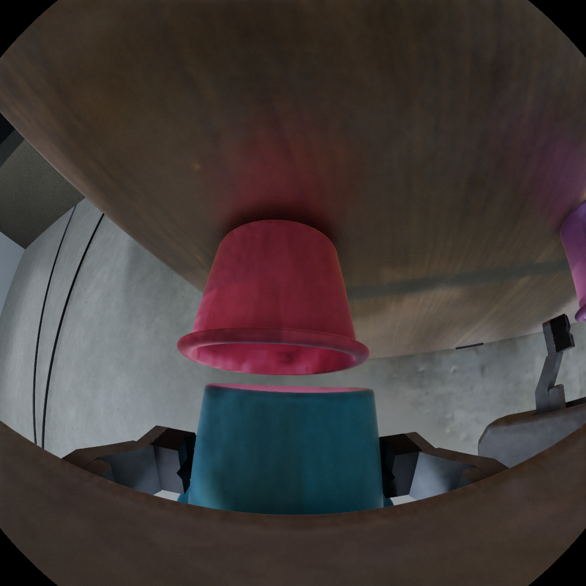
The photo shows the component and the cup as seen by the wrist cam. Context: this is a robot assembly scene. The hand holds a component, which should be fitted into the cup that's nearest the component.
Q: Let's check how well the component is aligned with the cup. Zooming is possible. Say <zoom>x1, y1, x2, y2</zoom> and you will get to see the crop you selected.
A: <zoom>130, 226, 490, 586</zoom>
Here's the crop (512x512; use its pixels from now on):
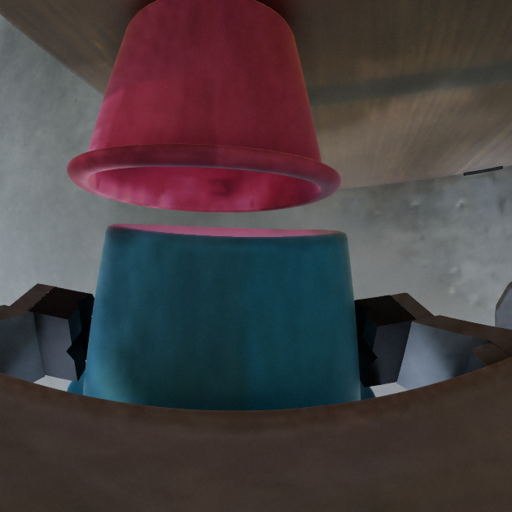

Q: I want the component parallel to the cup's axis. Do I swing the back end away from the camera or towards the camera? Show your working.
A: If it were straight, the component would be seen about 85° from end-on
It's seen about 92° from end-on
Its back end leans 92 - 85 = 7° away from the camera, so its leading end points towards the camera
So: towards

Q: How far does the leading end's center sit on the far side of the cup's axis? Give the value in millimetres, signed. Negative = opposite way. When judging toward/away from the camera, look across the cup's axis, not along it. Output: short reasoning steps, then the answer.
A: Leading end at [226, 230], cup at [203, 196]
Gap along the axis ≈ 9.4 mm
Pushed straight in, it lands at [227, 192]
Its miss has a component of 4.3 px towards the camera
Scale that way ≈ 0.69 px/mm
Offset = 4.3 / 0.69 = 6.2 mm
So: -6.2

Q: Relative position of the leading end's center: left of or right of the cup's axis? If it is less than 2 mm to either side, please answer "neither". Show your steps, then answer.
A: Leading end at [226, 230], cup at [203, 196]
Gap along the axis ≈ 9.4 mm
Pushed straight in, it lands at [227, 192]
Its miss has a component of 24.5 px right
Scale that way ≈ 3.96 px/mm
Offset = 24.5 / 3.96 = 6.2 mm
So: right
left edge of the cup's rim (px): [92, 189]
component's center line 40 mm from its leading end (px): [222, 382]
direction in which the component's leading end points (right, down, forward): [0.03, -0.94, 0.33]
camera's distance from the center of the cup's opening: 9.7 cm
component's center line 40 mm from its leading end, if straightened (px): [224, 389]
